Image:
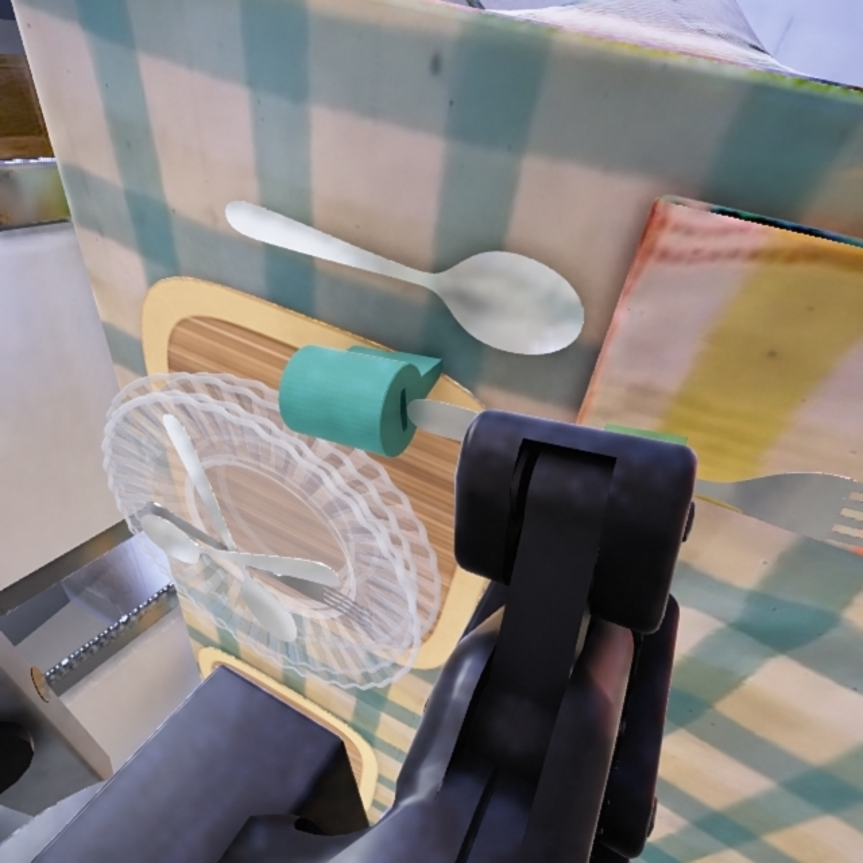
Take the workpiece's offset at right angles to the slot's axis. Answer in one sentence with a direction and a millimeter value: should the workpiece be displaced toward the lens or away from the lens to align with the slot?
It should be displaced 2.9 mm away from the lens.
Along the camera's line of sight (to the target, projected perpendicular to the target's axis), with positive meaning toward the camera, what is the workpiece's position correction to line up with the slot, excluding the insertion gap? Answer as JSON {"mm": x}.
{"mm": -2.9}
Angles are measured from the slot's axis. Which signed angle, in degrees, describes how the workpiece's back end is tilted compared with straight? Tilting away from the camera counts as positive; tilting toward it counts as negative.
-6°
